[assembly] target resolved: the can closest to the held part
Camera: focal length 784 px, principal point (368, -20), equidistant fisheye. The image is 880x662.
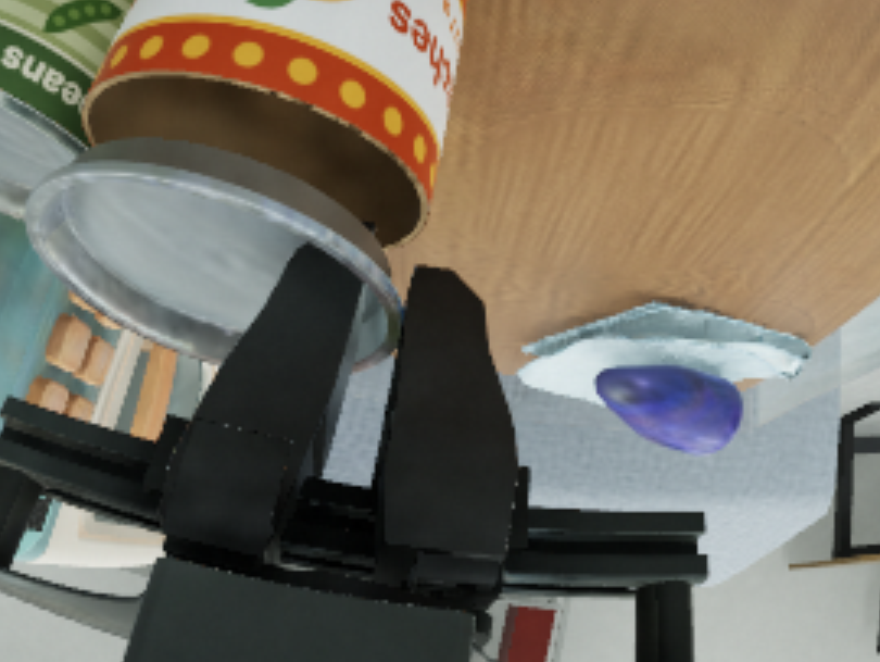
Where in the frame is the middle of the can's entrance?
(250, 178)
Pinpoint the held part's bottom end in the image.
(221, 250)
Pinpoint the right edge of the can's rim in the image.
(413, 230)
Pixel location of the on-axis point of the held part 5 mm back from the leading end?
(213, 274)
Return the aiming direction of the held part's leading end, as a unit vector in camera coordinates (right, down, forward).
[0.18, -0.62, 0.76]
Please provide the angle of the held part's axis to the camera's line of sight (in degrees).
62
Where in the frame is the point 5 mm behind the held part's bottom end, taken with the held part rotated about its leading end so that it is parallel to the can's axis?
(213, 275)
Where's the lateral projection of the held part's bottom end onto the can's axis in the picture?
(226, 250)
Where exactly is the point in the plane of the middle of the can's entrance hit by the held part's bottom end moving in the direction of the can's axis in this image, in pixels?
(245, 178)
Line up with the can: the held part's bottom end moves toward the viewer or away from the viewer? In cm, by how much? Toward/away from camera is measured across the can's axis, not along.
0.08 cm toward
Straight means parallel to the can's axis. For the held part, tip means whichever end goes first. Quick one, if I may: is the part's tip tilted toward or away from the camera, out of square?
Away
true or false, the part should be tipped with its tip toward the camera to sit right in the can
true
